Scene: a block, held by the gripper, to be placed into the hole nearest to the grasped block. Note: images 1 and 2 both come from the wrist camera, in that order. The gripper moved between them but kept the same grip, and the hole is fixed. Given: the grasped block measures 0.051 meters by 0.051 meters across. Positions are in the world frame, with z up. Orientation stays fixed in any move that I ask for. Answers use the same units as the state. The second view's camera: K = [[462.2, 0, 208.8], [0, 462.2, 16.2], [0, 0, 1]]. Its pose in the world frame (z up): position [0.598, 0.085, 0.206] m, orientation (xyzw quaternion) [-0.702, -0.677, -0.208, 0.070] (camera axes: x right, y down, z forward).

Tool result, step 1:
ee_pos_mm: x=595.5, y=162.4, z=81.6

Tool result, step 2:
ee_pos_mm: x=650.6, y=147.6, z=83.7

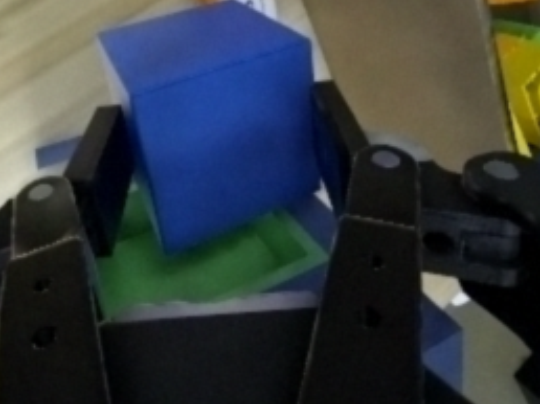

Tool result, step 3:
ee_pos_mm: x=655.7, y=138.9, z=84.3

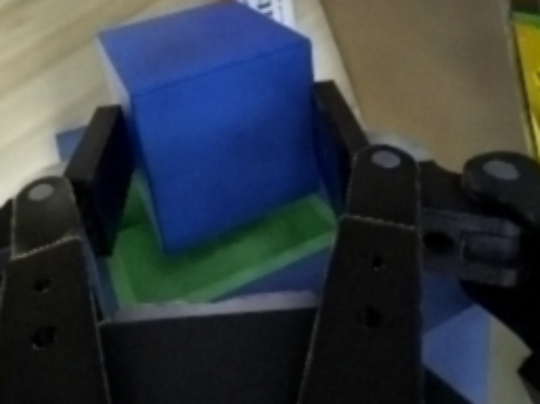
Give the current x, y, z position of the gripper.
x=655.7, y=138.9, z=84.3
